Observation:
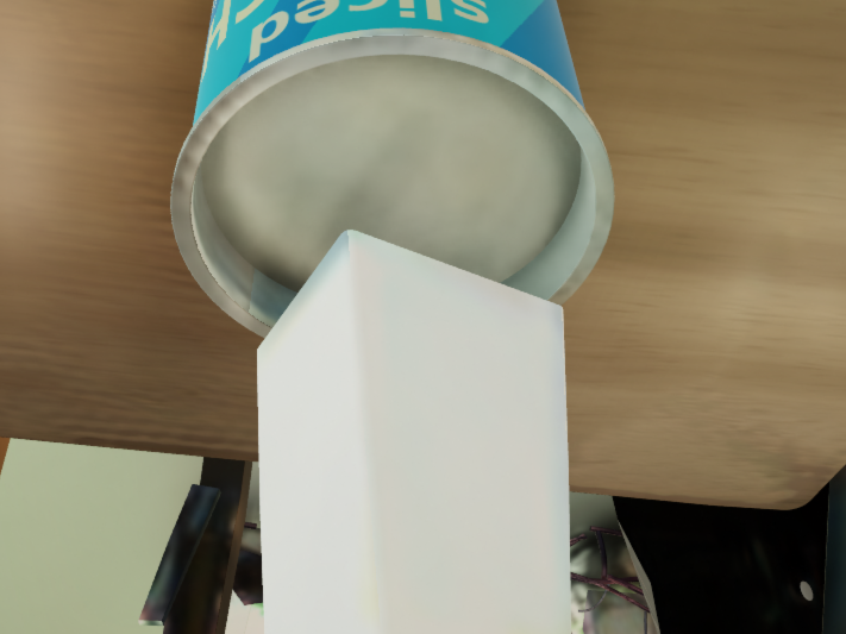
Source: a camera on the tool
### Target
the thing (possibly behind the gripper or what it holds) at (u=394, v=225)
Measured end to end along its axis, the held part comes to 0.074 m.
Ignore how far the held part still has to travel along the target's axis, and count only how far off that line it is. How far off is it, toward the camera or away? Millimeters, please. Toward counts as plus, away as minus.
-11.7 mm
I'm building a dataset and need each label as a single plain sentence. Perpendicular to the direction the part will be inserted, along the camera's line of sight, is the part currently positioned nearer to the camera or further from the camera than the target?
It is positioned further from the camera.
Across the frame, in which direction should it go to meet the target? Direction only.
left
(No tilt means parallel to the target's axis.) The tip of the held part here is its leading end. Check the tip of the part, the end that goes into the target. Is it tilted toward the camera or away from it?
Toward the camera
